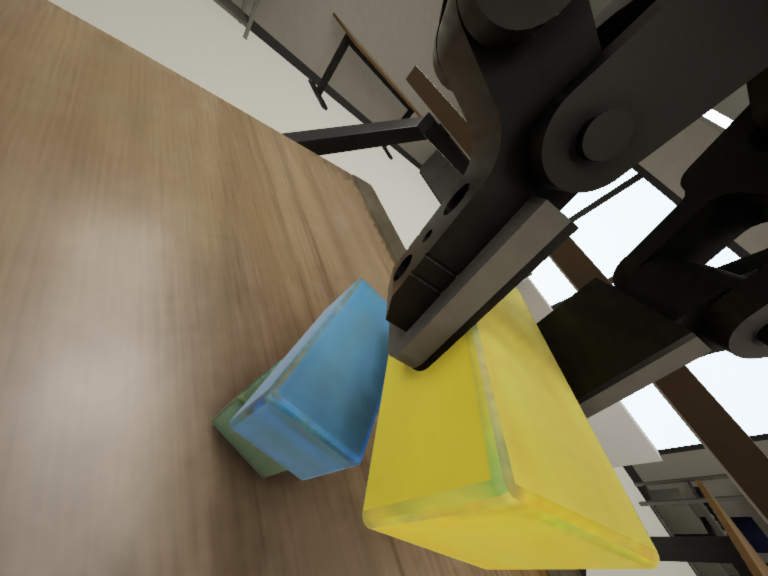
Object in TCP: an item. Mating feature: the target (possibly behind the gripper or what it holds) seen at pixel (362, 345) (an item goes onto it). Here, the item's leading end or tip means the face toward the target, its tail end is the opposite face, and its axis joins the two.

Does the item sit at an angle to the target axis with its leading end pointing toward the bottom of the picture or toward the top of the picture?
down
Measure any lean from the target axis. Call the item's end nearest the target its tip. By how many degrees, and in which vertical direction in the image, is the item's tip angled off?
6.9° down
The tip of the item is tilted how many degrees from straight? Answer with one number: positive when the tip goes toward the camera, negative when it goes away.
-4.8°
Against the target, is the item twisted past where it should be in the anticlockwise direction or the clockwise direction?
anticlockwise
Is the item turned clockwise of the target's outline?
No.
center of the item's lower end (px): [428, 390]
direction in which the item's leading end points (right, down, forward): [-0.55, 0.63, 0.54]
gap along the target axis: 15 mm
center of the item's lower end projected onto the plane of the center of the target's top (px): [391, 406]
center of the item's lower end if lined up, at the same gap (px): [393, 324]
